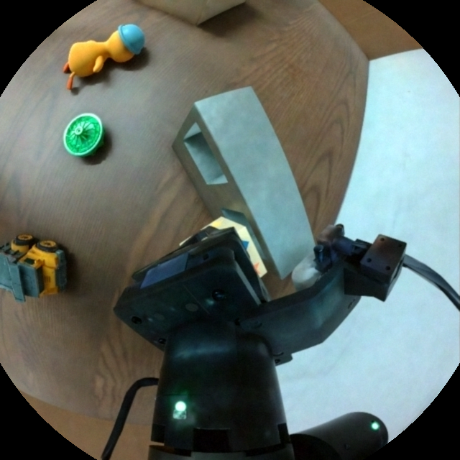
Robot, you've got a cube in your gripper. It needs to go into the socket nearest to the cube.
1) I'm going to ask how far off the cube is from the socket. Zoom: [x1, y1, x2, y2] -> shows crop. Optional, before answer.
[210, 190, 330, 310]
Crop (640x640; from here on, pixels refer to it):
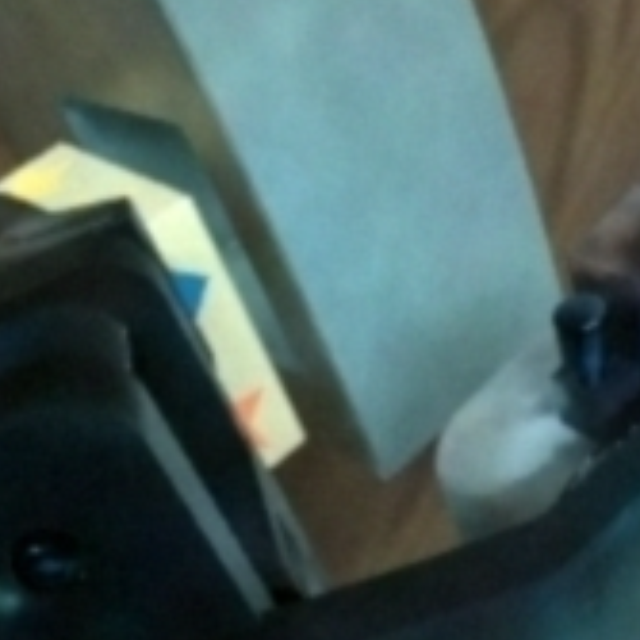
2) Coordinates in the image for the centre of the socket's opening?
[171, 227]
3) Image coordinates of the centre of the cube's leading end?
[180, 282]
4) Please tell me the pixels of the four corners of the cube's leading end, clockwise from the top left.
[62, 140], [193, 194], [309, 439], [171, 341]
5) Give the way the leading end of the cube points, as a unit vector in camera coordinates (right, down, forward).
[0.80, -0.55, 0.23]
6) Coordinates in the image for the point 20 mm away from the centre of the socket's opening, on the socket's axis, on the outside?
[81, 292]
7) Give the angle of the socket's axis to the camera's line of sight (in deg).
73
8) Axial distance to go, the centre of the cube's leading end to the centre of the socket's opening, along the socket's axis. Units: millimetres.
6 mm
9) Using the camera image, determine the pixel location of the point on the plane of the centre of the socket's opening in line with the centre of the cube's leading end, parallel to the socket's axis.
[205, 263]
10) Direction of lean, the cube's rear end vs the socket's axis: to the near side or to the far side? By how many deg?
1° to the far side
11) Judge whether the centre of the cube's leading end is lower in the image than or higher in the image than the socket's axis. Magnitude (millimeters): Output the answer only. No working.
9 mm lower
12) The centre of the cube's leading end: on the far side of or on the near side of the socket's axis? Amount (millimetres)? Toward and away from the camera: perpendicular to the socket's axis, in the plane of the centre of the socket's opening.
Hard to tell from this view: probably between 9 mm to the near side and 2 mm to the far side. A closer look or another angle would help.
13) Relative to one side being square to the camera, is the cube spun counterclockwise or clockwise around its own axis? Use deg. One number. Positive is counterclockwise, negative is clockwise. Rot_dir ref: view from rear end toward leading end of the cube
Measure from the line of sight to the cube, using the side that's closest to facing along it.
-30
